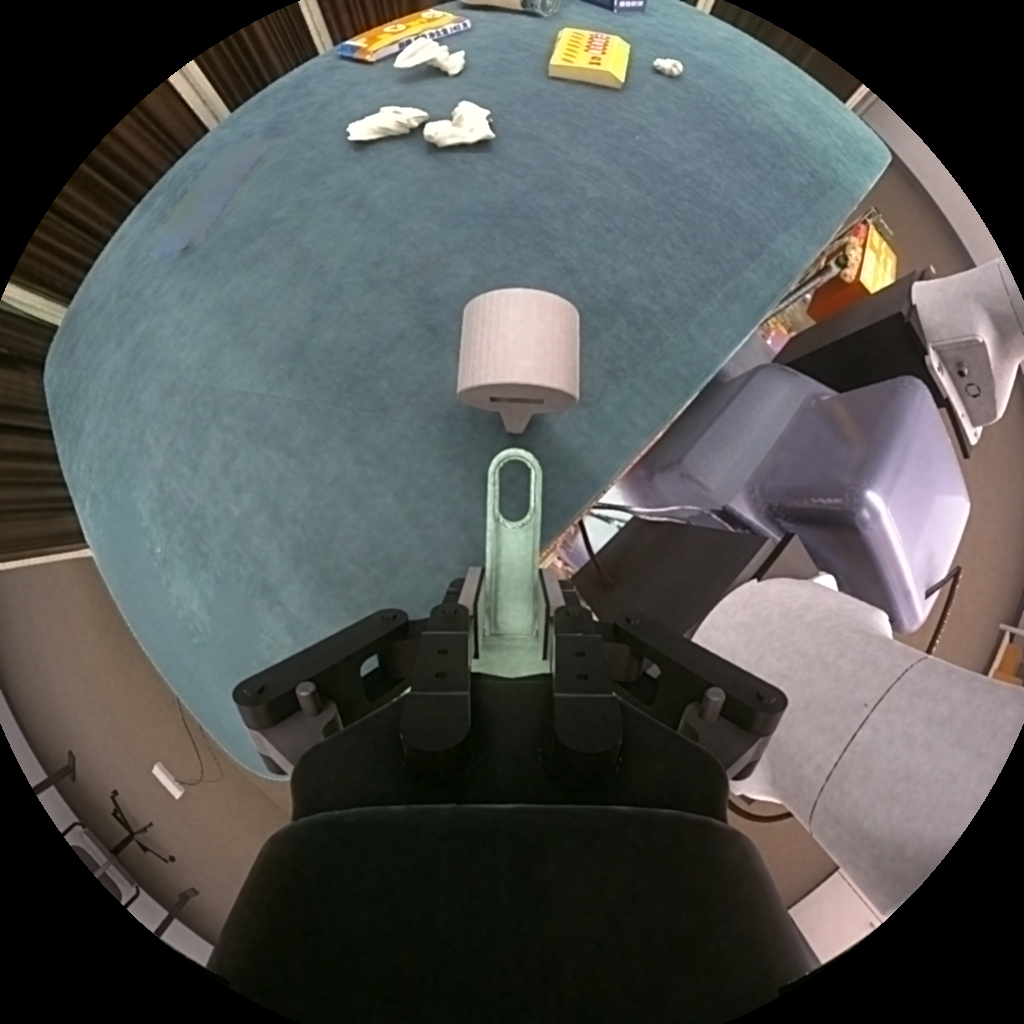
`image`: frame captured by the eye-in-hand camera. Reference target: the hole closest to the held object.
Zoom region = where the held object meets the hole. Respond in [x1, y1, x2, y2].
[350, 310, 710, 670]
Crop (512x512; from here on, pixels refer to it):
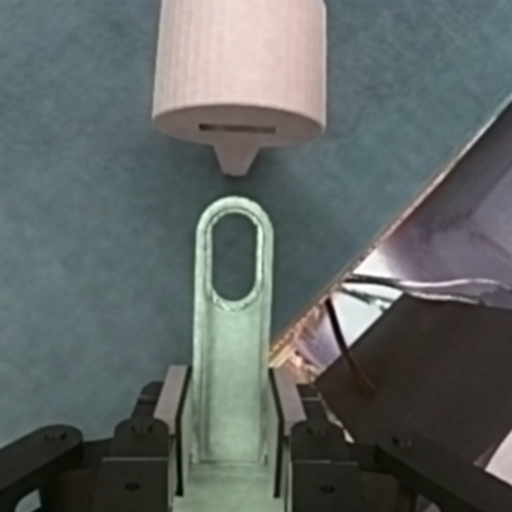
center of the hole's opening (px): [238, 128]
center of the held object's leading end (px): [235, 197]
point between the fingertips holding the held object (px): [229, 406]
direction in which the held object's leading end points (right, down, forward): [0.03, -0.98, -0.22]
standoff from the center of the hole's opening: 20.4 mm
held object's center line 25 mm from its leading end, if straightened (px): [231, 291]
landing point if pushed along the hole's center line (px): [239, 123]
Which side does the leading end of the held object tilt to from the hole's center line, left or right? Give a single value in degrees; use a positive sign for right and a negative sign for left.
-1
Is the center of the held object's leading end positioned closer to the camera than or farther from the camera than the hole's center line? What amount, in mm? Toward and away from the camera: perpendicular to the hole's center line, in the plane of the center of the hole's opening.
6.0 mm closer
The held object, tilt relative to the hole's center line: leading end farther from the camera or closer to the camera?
closer
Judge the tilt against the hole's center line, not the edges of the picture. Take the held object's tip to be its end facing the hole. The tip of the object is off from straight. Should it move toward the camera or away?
away
